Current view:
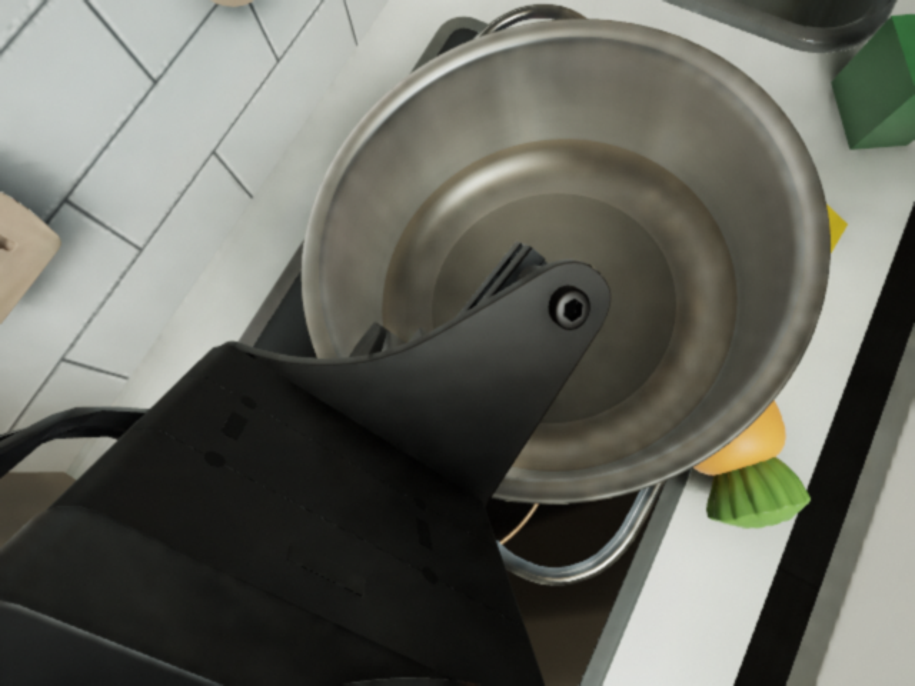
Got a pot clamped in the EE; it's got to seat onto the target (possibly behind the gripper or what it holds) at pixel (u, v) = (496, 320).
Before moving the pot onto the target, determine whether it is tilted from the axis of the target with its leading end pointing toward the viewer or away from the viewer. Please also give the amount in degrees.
away, 3 degrees

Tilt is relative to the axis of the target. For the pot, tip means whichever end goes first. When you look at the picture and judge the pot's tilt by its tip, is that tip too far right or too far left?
The tip is too far right.

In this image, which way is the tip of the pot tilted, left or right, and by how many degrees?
Right, 10 degrees

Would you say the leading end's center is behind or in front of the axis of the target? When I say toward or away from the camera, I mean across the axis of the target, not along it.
in front

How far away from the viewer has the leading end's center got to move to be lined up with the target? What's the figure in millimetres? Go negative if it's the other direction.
+4

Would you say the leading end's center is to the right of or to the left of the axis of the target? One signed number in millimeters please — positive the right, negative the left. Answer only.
+17

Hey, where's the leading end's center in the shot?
[547, 302]

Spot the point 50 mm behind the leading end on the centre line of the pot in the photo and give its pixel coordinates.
[535, 239]

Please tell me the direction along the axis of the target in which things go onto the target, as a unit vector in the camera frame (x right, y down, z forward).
[0.05, 0.24, 0.97]

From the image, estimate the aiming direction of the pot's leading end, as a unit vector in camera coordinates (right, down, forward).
[0.23, 0.23, 0.95]

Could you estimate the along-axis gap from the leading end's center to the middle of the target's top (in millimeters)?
48 mm

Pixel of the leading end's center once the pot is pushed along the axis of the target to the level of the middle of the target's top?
[533, 338]

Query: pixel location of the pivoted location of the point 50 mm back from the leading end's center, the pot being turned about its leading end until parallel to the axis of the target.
[573, 236]
